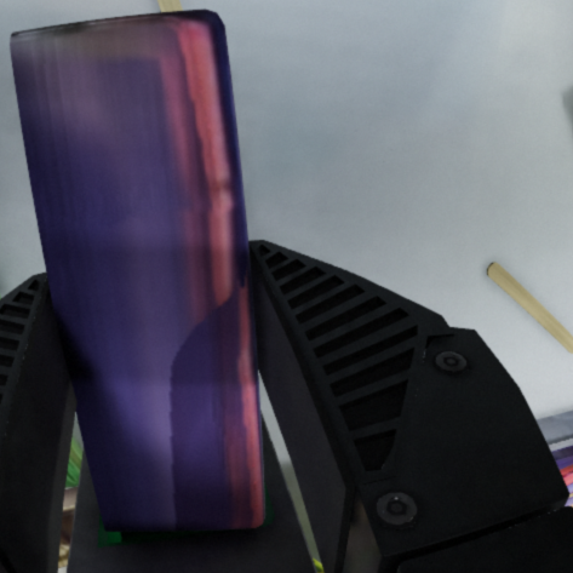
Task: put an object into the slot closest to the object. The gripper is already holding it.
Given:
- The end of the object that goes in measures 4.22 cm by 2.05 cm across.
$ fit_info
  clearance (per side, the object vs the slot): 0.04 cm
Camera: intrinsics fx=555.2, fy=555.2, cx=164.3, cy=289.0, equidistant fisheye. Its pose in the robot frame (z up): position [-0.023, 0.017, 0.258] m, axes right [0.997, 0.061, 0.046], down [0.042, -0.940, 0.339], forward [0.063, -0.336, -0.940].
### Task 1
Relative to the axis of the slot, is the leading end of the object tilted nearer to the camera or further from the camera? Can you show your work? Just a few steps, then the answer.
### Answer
If it were straight, the object would be seen about 47° from end-on
It's seen about 41° from end-on
Its back end leans 47 - 41 = 6° nearer to the camera, so its leading end points further from the camera
Answer: further

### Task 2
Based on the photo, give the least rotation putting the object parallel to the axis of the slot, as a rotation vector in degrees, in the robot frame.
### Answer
[-6, -1, 1]

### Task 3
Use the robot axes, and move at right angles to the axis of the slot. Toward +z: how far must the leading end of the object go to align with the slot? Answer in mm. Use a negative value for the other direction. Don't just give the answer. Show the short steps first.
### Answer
Move to the right ≈ -0.4 mm, along [0.98, 0.19, -0.03]
Move further from the camera ≈ 2.0 mm, along [-0.03, -0.01, -1.00]
z: -0.4 × -0.03 + 2.0 × -1.0 = -2.0 mm
Answer: -2.0

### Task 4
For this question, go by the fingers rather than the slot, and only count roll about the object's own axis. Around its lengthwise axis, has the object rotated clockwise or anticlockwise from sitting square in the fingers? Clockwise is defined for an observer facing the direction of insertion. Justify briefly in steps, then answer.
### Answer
Across its leading end, its midline runs from x=111, y=510 to x=261, y=503
Square in the fingers, that would run from x=110, y=515 to x=260, y=498
So it's rolled about 6° clockwise
Answer: clockwise

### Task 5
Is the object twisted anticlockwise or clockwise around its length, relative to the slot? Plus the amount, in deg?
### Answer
clockwise, 6°

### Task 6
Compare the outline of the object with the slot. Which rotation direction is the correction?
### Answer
Counterclockwise

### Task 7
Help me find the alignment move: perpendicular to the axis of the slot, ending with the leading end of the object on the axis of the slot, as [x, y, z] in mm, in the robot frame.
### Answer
[-0.4, -0.1, -1.9]

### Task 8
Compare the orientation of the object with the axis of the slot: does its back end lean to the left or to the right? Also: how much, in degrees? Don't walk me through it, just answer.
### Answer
right, 1°

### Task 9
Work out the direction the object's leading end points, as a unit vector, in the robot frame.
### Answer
[0.18, -0.98, -0.11]

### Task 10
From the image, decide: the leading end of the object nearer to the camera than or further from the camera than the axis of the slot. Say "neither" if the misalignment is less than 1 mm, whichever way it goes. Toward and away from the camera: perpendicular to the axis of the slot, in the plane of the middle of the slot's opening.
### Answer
nearer

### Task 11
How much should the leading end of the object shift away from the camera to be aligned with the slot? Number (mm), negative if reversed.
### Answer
2.0

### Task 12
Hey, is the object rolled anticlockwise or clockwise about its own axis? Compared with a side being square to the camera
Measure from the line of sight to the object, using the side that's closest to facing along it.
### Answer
clockwise
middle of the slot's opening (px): x=184, y=508
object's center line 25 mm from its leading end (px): x=176, y=442
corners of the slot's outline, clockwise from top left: x=109, y=492, x=253, y=473, x=267, y=522, x=106, y=543
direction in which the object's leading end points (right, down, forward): [0.11, 0.89, 0.44]
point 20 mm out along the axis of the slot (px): x=175, y=453
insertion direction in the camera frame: [0.13, 0.93, 0.34]
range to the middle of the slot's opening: 15.9 cm
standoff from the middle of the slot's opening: 1.7 mm
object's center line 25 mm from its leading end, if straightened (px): x=174, y=436
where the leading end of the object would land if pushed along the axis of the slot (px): x=186, y=512
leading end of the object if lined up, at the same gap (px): x=183, y=503
